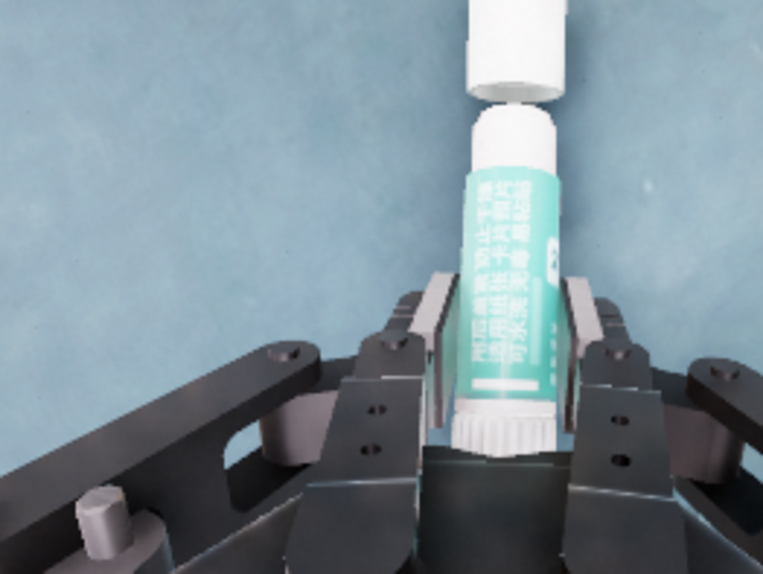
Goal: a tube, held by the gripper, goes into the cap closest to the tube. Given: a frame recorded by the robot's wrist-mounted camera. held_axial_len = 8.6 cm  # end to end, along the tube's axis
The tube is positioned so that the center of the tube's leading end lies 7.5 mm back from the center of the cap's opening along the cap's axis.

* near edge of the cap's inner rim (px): [515, 83]
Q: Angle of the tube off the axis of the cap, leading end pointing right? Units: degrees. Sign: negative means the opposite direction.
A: 1
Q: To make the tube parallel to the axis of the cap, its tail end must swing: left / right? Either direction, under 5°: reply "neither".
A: neither
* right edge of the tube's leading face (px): [550, 121]
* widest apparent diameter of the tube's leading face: 71 px
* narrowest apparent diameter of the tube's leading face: 32 px
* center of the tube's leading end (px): [515, 120]
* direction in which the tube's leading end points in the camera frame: [0.03, -0.98, 0.18]
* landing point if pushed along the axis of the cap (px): [515, 91]
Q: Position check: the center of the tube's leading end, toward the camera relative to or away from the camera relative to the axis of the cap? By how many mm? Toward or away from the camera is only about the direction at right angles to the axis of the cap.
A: Can't tell exactly from this view: somewhere between 14 mm toward and 0 mm. I'd look again from closer, or from another side.
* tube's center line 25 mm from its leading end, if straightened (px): [513, 217]
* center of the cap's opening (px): [515, 93]
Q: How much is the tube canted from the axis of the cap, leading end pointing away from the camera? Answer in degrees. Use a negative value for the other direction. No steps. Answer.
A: 15
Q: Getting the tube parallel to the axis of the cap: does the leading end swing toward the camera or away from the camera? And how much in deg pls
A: toward, 15°
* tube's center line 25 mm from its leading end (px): [512, 212]
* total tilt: 15°
